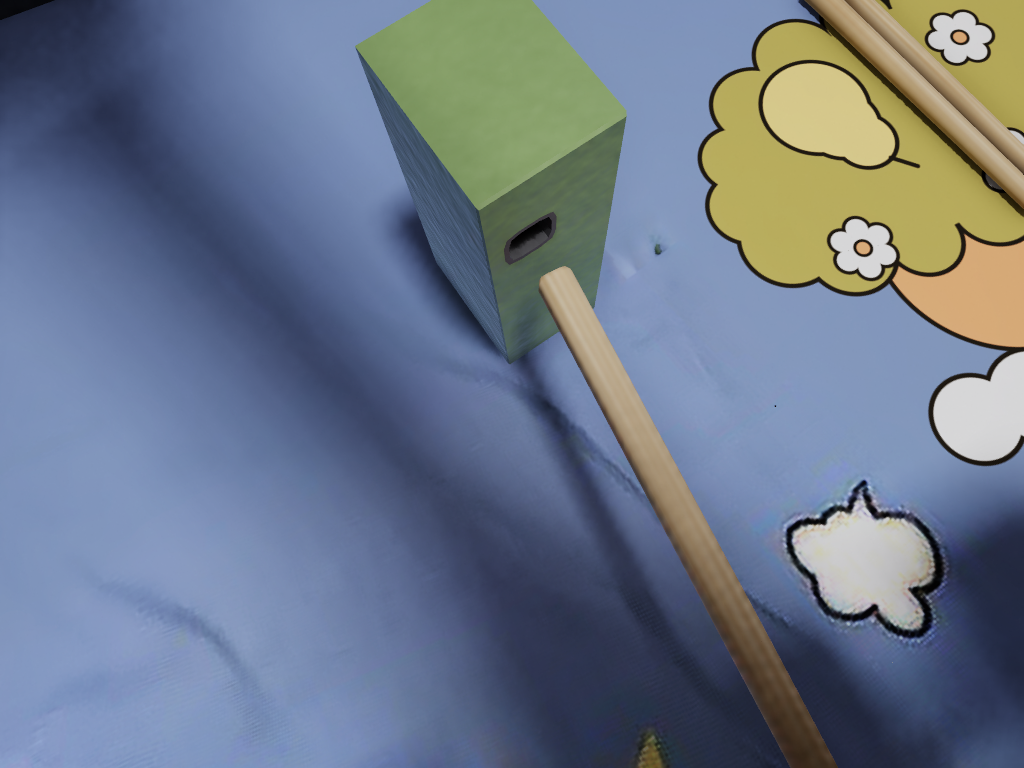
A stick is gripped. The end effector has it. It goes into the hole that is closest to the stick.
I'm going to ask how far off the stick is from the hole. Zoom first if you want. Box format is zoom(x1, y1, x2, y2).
zoom(450, 200, 680, 430)
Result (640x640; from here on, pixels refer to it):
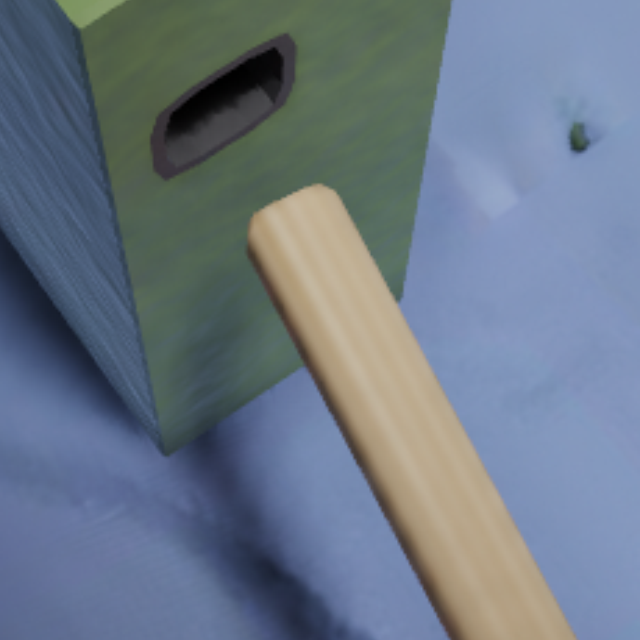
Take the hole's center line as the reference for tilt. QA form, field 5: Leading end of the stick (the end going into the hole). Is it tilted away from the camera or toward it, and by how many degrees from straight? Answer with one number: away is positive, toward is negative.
-1.7°
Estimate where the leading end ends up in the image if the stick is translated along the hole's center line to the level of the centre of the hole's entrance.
[225, 133]
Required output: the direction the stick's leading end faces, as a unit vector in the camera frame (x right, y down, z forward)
[-0.44, -0.88, 0.19]
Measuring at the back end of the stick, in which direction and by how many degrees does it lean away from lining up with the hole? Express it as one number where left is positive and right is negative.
+8.8°
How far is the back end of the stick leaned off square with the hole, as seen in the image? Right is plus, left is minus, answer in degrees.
-8.8°
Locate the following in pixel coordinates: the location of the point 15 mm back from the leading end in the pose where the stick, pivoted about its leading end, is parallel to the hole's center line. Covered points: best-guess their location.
[426, 397]
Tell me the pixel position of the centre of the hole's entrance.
[224, 108]
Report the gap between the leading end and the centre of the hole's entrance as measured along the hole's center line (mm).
7
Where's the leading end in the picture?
[284, 211]
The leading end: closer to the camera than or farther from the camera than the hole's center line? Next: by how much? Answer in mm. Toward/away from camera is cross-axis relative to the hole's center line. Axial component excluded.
3 mm farther
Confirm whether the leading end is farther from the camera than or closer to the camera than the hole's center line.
Farther
